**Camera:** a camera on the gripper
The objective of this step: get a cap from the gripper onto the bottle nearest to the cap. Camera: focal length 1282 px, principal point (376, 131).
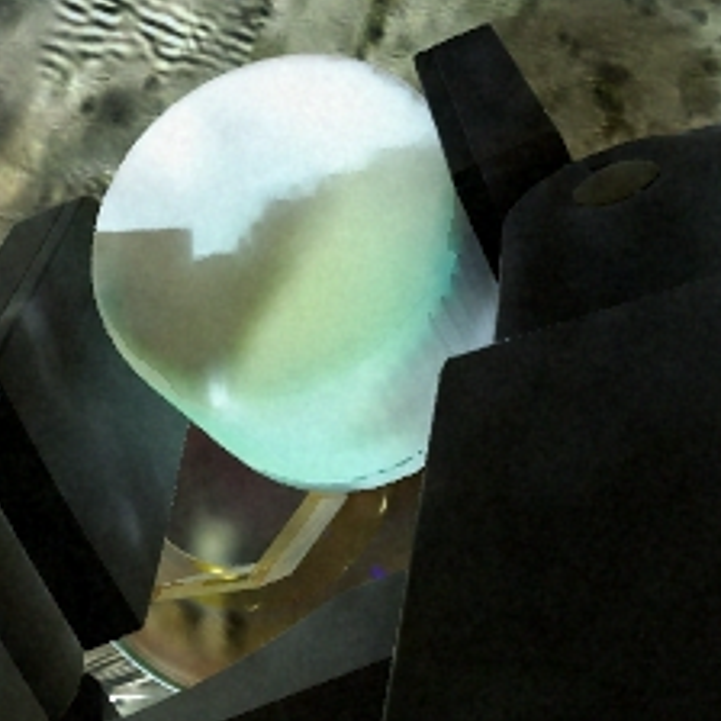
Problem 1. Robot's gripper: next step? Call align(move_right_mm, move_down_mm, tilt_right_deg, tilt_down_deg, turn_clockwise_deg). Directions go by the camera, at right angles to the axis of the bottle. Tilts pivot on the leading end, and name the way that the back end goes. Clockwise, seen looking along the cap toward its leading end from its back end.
align(-16.8, 12.3, 8, 13, 0)

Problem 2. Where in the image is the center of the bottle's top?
(193, 462)

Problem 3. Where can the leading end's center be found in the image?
(351, 324)

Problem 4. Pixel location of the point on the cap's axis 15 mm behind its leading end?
(308, 260)

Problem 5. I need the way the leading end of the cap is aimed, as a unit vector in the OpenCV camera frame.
[0.22, 0.48, 0.85]

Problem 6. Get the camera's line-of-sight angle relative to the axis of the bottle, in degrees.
13°

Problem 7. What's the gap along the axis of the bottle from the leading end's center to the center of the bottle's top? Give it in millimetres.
Can't tell exactly when looking along the axis: probably 5 to 20 mm. A side view would help.

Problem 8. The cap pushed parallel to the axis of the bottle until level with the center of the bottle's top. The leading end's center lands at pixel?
(361, 336)

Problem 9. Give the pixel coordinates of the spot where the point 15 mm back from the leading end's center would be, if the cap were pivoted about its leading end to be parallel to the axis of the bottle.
(332, 300)
